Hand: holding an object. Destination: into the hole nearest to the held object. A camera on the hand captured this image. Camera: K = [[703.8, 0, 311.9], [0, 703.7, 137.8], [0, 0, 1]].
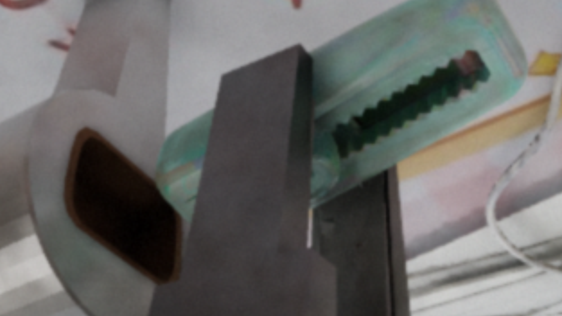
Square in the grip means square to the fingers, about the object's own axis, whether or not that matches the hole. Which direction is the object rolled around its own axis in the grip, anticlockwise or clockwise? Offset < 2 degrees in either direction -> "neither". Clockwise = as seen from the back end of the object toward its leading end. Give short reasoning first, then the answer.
Across its leading end, its midline runs from [151, 172] to [210, 227]
Square in the fingers, that would run from [150, 179] to [210, 220]
So it's rolled about 12° clockwise
Answer: Clockwise
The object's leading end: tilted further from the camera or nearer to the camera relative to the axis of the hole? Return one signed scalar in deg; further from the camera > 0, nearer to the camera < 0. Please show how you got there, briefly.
If it were straight, the object would be seen about 61° from end-on
It's seen about 60° from end-on
Its back end leans 61 - 60 = 1° nearer to the camera, so its leading end points further from the camera
Answer: +1
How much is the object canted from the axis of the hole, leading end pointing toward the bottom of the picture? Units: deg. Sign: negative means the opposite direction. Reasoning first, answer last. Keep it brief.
Leading end at [181, 201]
50 mm back along its center line: [405, 80]
If it were straight, that would be at [417, 102]
The difference has a component of 25.4 px toward the top of the picture
At about 5.75 px/mm, that's 25.4 / 5.75 = 4.4 mm
Its back end leans asin(4.4 / 50) = 5° that way, so its leading end points toward the bottom of the picture
Answer: +5
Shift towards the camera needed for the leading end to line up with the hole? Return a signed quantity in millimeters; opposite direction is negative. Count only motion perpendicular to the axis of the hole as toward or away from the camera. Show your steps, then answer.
Leading end at [181, 201], hole at [129, 210]
Gap along the axis ≈ 7.5 mm
Pushed straight in, it lands at [151, 213]
Its miss has a component of 18.2 px further from the camera
Scale that way ≈ 2.85 px/mm
Offset = 18.2 / 2.85 = 6.4 mm
Answer: +6.4
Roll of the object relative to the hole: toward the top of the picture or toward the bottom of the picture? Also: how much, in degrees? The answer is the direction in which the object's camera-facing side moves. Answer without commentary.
8 degrees up
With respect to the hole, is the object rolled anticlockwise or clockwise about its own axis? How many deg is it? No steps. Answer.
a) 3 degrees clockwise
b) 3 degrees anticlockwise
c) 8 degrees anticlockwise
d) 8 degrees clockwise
d
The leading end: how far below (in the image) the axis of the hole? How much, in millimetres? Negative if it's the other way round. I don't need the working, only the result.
+2.3
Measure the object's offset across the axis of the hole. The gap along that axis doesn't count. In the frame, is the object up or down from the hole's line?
It's down from the line in the frame.
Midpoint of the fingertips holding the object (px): [314, 122]
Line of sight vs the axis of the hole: 57 degrees
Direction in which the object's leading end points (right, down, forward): [-0.84, 0.45, 0.32]
